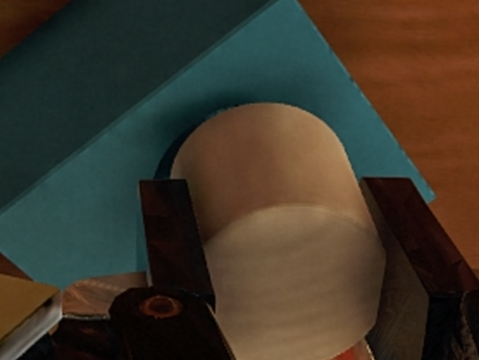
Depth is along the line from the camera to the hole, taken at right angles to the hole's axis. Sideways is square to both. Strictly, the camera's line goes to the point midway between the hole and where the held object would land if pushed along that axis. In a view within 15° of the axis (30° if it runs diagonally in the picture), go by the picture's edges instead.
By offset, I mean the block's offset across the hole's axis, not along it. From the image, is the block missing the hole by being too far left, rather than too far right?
No
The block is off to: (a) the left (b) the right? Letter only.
b
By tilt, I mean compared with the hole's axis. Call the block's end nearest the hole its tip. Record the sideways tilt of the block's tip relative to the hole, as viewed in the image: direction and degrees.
Right, 9°
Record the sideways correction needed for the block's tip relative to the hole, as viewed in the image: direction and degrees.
Left, 9°
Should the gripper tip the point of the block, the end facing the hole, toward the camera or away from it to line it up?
Toward the camera
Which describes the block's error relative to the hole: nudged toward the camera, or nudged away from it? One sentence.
It's nudged toward the camera.
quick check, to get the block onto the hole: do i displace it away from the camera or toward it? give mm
away from the camera, 5.0 mm
